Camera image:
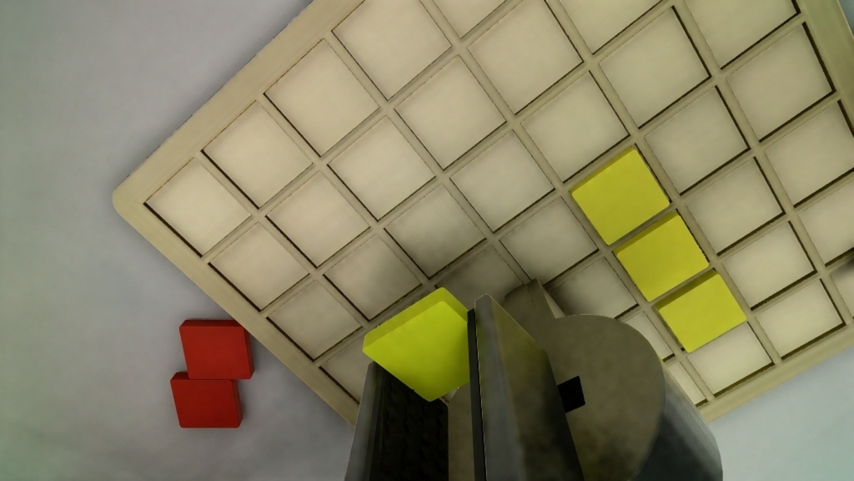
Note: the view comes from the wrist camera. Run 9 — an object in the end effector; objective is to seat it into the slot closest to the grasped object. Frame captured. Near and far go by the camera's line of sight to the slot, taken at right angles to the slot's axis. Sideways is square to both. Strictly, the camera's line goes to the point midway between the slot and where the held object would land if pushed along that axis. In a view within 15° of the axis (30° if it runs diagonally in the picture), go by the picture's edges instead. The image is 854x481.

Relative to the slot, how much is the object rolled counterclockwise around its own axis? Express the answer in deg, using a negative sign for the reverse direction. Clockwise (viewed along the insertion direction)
-1

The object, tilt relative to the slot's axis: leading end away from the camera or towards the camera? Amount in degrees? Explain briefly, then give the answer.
If it were straight, the object would be seen about 58° from end-on
It's seen about 51° from end-on
Its back end leans 58 - 51 = 7° towards the camera, so its leading end points away from the camera
Answer: away, 7°

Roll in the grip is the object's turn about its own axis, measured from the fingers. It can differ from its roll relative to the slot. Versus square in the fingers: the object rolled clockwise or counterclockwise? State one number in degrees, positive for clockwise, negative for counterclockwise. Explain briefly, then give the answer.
Across its leading end, its midline runs from (429, 395) to (508, 353)
Square in the fingers, that would run from (429, 395) to (508, 353)
So it's rolled about 0°
Answer: 0

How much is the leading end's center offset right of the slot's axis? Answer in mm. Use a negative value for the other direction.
-5.9

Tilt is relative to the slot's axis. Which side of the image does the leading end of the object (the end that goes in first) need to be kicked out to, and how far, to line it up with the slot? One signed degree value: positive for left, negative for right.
6°

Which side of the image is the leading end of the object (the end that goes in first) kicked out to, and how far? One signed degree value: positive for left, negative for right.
-6°

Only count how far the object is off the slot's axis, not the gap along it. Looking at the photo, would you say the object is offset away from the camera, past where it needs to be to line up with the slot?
No

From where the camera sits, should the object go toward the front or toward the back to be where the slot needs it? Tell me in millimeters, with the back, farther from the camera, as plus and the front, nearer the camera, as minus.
+1.1 mm

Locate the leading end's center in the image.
(467, 375)

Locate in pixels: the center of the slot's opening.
(531, 412)

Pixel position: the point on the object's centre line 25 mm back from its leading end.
(400, 318)

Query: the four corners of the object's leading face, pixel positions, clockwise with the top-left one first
(429, 387), (507, 345), (509, 361), (429, 403)

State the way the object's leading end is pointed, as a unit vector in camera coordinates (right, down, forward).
[0.65, 0.63, 0.43]

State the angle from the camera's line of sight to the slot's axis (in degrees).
51°

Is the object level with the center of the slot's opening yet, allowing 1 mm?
no

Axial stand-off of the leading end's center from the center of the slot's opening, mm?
22.4 mm

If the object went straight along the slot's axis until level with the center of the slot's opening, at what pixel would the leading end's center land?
(517, 429)
